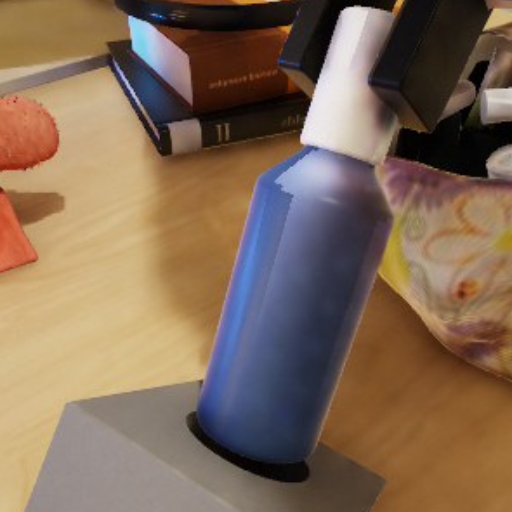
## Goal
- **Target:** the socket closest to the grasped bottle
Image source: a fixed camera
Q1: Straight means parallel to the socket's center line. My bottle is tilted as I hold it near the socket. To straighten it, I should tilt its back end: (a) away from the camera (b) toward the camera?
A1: a
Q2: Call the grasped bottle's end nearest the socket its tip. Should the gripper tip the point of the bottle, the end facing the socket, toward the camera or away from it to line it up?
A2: Toward the camera
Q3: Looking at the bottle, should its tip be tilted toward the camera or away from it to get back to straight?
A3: toward
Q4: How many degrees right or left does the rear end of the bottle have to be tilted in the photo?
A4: 6° right.
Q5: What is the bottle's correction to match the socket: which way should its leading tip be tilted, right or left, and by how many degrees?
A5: Left, 6 degrees
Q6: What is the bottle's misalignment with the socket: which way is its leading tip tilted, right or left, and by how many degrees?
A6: Right, 6 degrees
